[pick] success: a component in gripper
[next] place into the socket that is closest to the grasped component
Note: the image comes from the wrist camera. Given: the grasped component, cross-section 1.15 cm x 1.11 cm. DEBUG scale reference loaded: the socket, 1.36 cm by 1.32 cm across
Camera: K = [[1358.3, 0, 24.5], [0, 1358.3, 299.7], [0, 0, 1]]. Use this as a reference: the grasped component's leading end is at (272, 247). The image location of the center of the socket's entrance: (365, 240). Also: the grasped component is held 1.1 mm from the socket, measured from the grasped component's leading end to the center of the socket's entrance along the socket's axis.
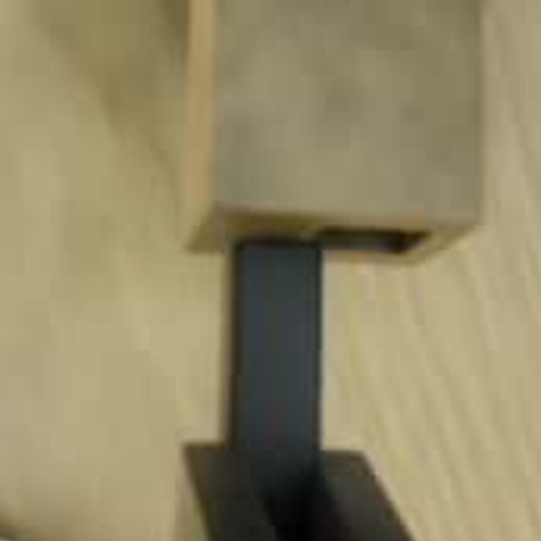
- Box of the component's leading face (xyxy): [222, 236, 325, 258]
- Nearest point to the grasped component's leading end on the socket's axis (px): (365, 248)
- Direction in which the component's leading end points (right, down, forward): [0.05, -0.98, 0.18]
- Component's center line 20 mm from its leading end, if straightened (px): (268, 402)
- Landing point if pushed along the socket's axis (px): (272, 239)
